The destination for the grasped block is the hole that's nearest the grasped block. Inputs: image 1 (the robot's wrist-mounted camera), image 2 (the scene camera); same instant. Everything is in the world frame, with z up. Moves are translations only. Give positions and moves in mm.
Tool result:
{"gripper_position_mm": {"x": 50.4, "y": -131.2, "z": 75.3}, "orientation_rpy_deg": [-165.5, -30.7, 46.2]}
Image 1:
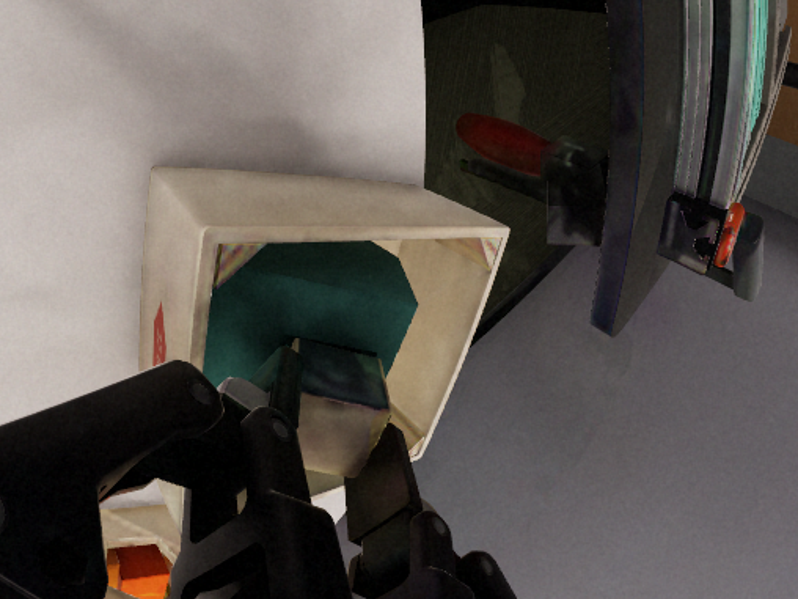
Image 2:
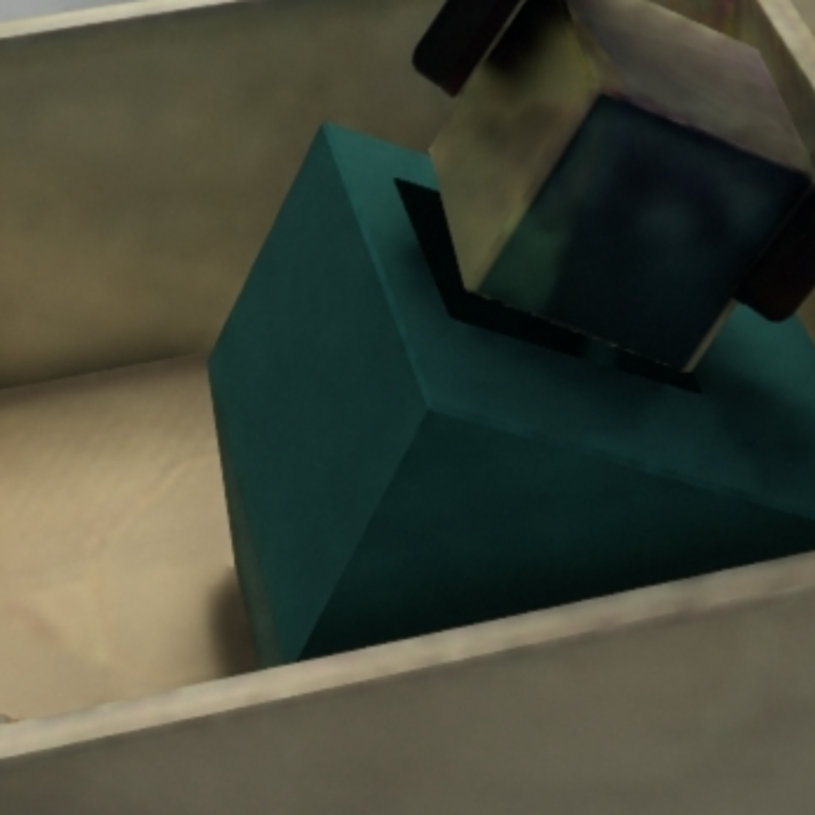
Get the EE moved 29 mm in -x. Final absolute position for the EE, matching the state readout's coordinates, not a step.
{"x": 21.4, "y": -131.2, "z": 75.3}
